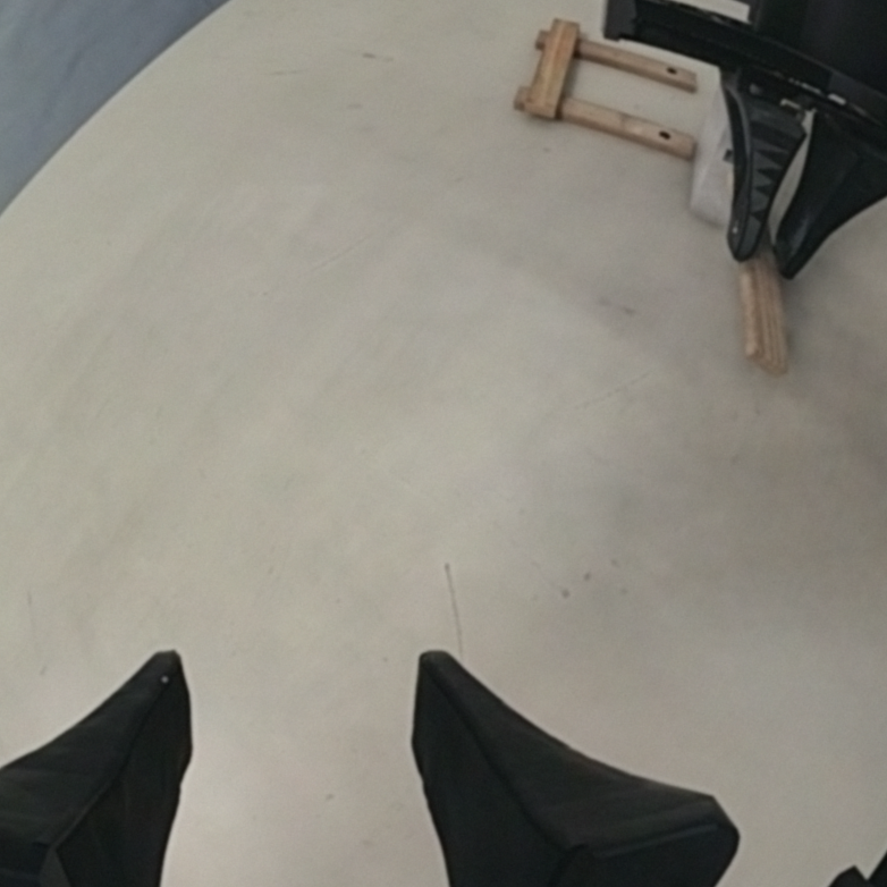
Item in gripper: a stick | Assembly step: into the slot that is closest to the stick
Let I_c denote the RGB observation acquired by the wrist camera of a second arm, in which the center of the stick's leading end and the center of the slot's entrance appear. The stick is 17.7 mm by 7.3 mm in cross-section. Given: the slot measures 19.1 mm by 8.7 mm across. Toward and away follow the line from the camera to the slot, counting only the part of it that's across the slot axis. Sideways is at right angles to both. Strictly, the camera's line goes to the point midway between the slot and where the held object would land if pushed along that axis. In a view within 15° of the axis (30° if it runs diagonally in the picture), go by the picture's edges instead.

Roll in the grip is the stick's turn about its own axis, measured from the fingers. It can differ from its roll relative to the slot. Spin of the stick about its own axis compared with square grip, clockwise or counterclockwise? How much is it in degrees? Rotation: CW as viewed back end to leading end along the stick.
Clockwise, 16°
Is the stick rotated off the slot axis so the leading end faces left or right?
Left
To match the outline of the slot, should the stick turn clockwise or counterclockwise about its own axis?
Counterclockwise
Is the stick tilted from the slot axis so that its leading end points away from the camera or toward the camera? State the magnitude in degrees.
Away, 5°
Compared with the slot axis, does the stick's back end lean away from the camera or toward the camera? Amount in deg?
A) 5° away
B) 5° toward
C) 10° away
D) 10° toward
B
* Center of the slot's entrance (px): (742, 161)
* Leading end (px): (743, 180)
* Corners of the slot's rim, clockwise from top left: (727, 148), (762, 163), (757, 175), (722, 160)
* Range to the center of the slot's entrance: 32.6 cm
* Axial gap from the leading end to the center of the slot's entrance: 0.0143 m
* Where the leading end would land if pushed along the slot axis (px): (743, 162)
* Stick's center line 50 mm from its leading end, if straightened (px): (739, 256)
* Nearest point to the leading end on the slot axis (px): (742, 180)
